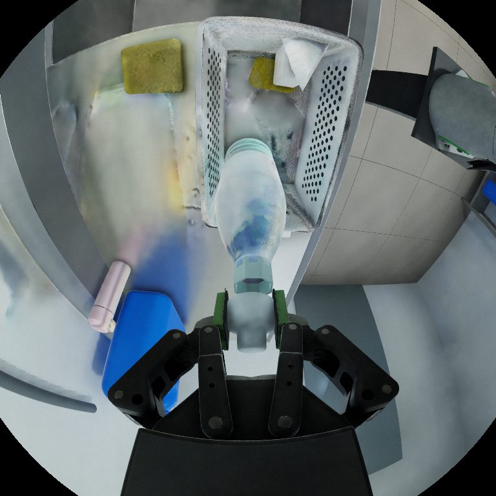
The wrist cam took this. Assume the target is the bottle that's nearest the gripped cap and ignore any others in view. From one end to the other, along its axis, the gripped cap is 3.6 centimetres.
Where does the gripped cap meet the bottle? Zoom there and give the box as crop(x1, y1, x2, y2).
crop(190, 250, 310, 370)
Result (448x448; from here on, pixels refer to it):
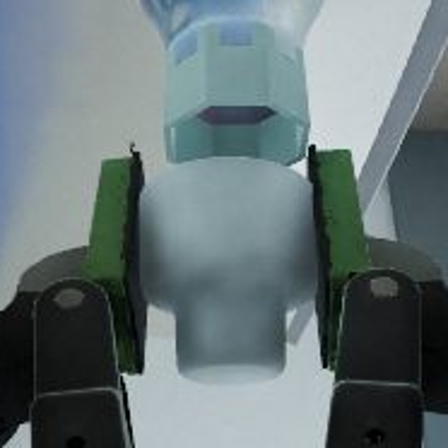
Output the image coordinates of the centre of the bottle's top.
(236, 144)
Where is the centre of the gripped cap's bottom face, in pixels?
(227, 197)
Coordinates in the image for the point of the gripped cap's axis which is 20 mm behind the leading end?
(229, 293)
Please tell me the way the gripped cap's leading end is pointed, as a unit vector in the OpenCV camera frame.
[-0.01, -0.74, 0.67]
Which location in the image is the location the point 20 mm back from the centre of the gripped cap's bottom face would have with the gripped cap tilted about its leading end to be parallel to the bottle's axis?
(229, 291)
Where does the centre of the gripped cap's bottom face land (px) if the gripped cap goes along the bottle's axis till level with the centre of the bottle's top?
(227, 170)
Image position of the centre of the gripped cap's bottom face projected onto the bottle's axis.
(237, 172)
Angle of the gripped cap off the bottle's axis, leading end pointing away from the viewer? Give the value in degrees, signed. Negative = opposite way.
-2.8
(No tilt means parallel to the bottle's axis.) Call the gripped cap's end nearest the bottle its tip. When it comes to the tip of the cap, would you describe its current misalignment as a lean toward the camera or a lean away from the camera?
Toward
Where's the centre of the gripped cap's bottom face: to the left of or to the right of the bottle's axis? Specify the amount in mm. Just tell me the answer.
2.0 mm left
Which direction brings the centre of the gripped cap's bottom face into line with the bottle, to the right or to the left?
right
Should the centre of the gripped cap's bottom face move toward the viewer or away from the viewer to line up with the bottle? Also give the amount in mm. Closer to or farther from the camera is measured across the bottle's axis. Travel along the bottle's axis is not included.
9.4 mm toward
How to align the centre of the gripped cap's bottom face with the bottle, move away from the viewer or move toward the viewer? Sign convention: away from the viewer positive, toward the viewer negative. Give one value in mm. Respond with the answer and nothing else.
-9.4
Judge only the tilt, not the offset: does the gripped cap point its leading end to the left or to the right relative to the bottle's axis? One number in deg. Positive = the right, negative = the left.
0.0
